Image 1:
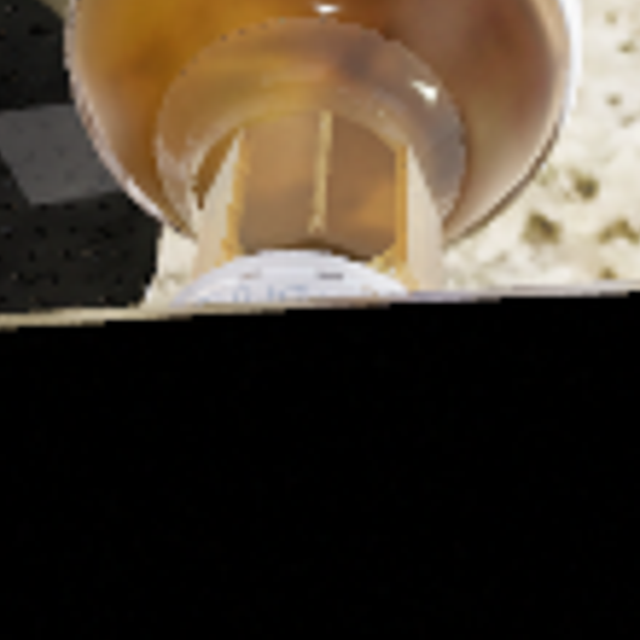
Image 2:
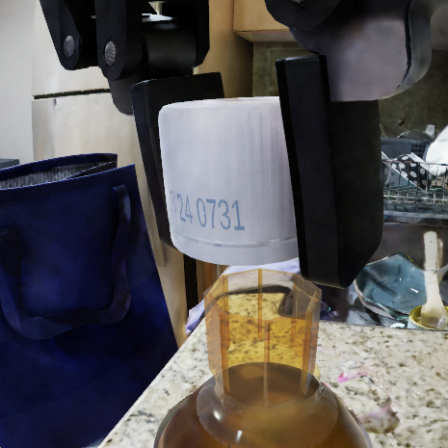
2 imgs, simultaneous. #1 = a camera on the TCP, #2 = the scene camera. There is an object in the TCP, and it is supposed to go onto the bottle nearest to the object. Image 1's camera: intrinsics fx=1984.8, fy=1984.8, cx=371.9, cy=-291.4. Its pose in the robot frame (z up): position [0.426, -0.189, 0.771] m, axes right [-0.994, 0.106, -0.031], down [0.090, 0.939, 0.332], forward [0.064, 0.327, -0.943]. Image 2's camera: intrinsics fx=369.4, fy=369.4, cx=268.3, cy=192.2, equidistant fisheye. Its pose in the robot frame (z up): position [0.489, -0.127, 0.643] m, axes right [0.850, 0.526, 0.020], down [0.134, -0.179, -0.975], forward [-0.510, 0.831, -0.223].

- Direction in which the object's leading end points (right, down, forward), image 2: [0.03, 0.96, 0.28]
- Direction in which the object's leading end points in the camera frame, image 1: [0.03, -0.26, 0.97]
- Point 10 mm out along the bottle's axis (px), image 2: (264, 249)
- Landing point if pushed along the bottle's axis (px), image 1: (309, 296)
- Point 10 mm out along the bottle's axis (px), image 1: (305, 400)
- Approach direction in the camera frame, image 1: [0.03, -0.33, 0.94]
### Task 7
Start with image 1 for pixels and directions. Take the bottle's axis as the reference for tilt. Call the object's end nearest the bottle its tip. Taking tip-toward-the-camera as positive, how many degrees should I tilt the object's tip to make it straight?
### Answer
4 degrees
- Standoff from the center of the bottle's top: 16 mm
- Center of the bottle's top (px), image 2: (263, 291)
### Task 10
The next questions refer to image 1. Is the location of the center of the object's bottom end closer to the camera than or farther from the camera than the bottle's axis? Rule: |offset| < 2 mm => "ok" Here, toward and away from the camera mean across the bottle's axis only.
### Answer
Closer
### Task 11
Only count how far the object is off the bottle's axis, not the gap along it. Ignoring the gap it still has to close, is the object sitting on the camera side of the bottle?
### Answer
Yes
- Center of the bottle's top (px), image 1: (311, 334)
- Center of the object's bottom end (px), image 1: (299, 399)
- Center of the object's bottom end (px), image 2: (250, 229)
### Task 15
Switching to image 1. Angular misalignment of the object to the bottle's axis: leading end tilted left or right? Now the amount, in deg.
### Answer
1 degree right
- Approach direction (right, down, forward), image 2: [-0.02, 0.97, 0.22]
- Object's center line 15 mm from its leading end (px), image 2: (246, 152)
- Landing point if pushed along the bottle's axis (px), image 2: (250, 299)
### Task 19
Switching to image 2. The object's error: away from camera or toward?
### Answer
Toward the camera.
